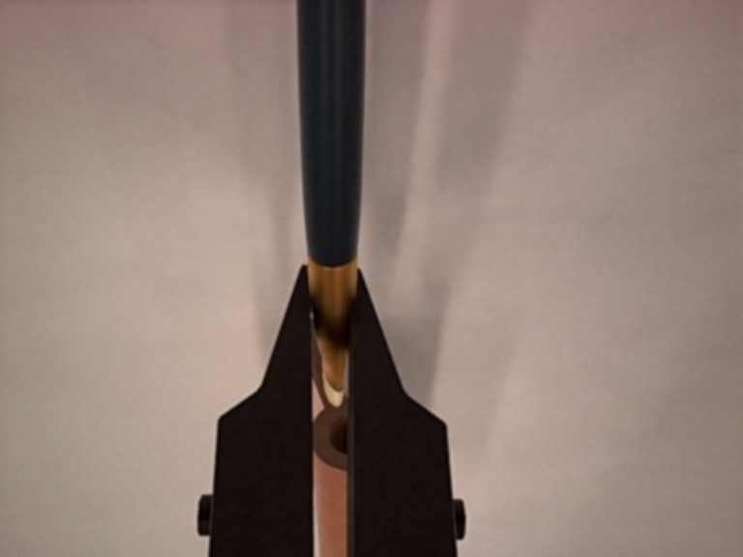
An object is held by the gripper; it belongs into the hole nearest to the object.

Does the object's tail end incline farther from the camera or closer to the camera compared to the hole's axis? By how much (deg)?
closer, 1 degree

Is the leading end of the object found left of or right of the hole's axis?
left

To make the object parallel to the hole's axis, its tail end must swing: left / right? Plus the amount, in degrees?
left, 1 degree

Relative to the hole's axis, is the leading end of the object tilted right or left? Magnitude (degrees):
left, 1 degree

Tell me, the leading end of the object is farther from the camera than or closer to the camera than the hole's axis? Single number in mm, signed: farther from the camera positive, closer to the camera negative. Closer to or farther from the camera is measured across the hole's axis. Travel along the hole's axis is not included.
4.2

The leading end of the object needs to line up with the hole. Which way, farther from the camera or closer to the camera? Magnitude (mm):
closer, 4.2 mm
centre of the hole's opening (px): (350, 434)
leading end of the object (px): (333, 400)
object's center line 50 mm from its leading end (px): (332, 221)
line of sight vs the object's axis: 30 degrees
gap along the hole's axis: 5.4 mm
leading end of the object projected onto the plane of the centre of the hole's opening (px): (333, 415)
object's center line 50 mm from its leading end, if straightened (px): (326, 215)
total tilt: 2 degrees
